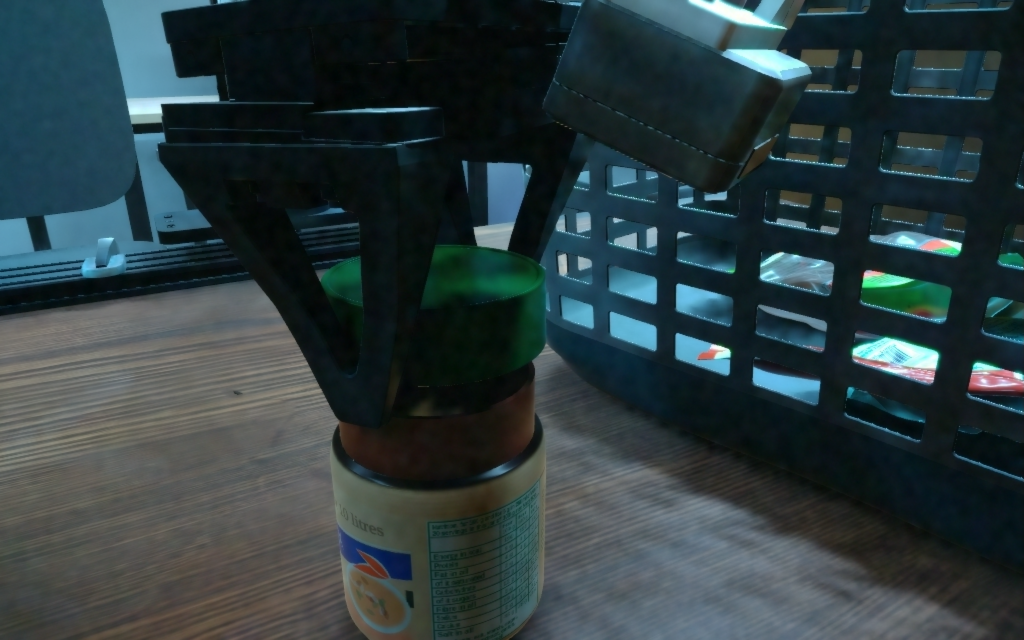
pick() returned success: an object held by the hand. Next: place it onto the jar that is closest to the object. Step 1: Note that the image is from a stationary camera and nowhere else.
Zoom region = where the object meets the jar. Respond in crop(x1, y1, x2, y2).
crop(220, 190, 590, 560)
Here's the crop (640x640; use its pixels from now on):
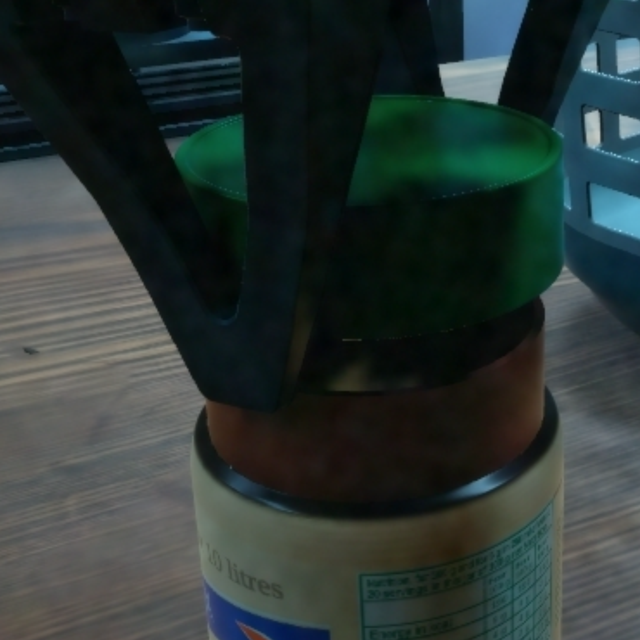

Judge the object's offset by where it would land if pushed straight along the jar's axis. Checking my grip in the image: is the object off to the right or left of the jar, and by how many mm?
Right, 1 mm

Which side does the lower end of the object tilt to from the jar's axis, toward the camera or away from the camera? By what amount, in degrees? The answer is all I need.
toward, 1°

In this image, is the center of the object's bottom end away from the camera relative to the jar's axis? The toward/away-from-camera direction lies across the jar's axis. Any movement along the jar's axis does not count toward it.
yes

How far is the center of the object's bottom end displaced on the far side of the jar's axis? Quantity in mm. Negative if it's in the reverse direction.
6

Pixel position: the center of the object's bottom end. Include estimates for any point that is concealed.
(376, 257)

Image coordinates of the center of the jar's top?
(374, 311)

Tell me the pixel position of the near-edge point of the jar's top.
(378, 396)

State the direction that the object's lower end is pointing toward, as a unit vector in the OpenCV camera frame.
[0.01, 0.93, 0.36]

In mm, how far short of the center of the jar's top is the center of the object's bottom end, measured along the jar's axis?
7 mm

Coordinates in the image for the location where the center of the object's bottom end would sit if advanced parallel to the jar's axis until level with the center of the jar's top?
(378, 295)

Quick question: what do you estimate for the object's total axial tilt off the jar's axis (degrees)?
1°
